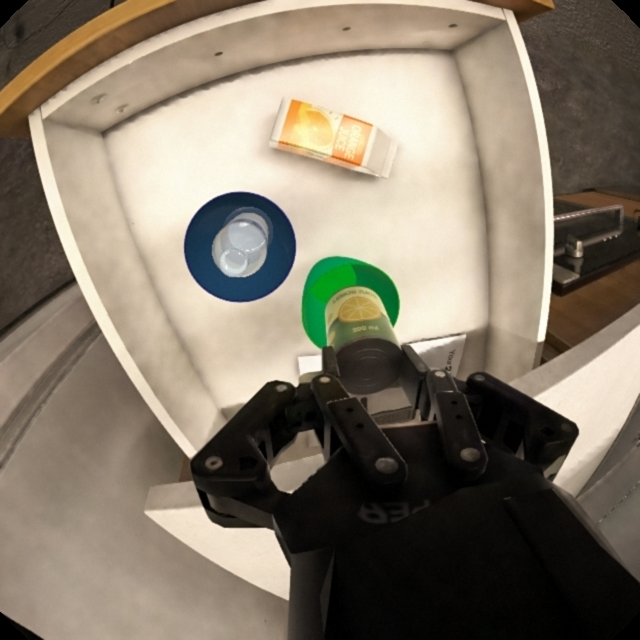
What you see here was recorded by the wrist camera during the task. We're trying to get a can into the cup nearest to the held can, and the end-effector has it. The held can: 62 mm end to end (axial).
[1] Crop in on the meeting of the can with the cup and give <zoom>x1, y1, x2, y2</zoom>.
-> <zoom>250, 220, 460, 430</zoom>
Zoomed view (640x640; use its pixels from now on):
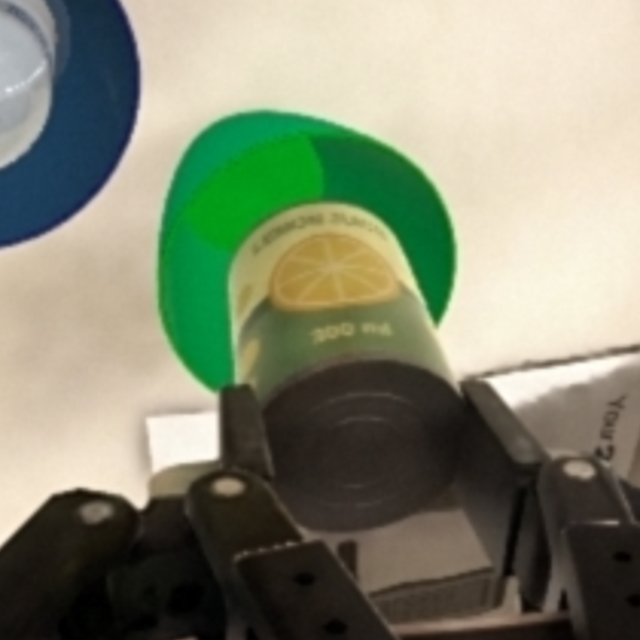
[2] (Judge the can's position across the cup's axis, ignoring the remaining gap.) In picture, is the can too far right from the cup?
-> No
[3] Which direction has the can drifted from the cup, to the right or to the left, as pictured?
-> It has drifted to the left.
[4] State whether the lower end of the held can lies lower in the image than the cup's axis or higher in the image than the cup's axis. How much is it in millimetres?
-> higher, 5.2 mm
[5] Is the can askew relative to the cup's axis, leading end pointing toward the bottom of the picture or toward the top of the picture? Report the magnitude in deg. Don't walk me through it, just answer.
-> up, 7°
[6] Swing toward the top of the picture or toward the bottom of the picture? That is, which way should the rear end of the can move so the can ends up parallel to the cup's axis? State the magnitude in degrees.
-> up, 7°
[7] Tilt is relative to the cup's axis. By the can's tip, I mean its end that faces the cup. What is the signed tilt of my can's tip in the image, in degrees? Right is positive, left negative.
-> 7°
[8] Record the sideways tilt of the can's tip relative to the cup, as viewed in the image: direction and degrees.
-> Right, 7°
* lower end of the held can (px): (317,278)
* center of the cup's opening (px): (313,282)
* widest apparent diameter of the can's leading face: 176 px
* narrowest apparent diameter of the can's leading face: 149 px
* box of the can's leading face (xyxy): [229, 199, 403, 349]
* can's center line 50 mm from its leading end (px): (349,412)
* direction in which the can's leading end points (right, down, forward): [-0.03, -0.54, 0.84]
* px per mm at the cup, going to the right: 3.9
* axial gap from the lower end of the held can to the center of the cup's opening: 8.9 mm
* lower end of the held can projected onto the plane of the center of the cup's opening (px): (307,263)
